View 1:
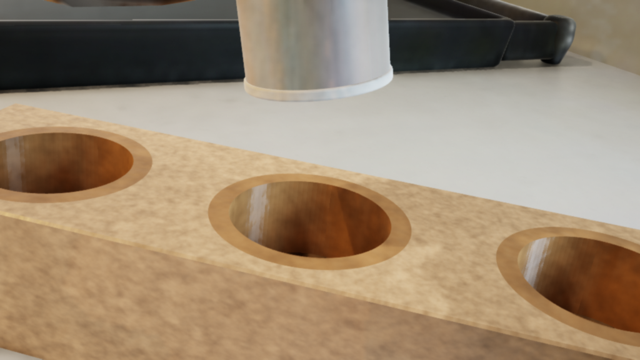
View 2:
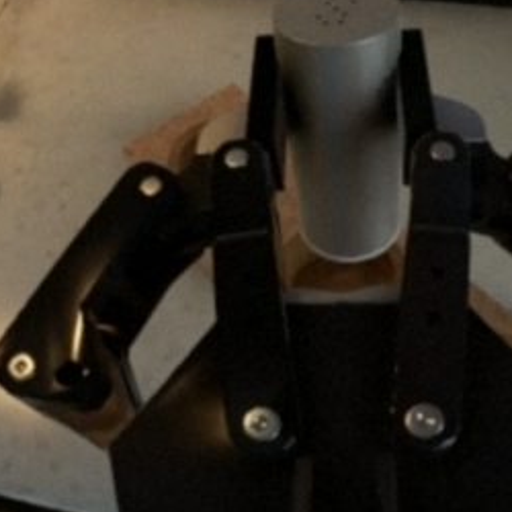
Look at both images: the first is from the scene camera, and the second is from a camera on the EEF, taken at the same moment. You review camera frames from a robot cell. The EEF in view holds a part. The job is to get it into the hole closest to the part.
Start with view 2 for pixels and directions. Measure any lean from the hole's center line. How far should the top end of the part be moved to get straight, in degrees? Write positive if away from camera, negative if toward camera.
-7°
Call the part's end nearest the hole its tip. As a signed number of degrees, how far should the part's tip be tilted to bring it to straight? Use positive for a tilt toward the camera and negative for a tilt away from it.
-7°
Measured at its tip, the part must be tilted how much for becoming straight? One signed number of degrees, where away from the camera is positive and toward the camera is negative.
+7°
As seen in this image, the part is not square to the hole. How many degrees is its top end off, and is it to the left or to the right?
9 degrees, to the left
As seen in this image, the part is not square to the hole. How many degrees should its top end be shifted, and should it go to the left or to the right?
9 degrees, to the right
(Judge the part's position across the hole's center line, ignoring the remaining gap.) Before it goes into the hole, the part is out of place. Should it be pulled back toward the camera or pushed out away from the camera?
Pulled back
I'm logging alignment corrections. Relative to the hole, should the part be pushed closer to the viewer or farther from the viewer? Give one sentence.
It should be pushed closer to the viewer.
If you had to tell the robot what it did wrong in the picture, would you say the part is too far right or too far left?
I'd say it's too far left.
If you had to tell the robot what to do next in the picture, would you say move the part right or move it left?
I'd say move it right.
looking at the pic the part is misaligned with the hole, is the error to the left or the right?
to the left
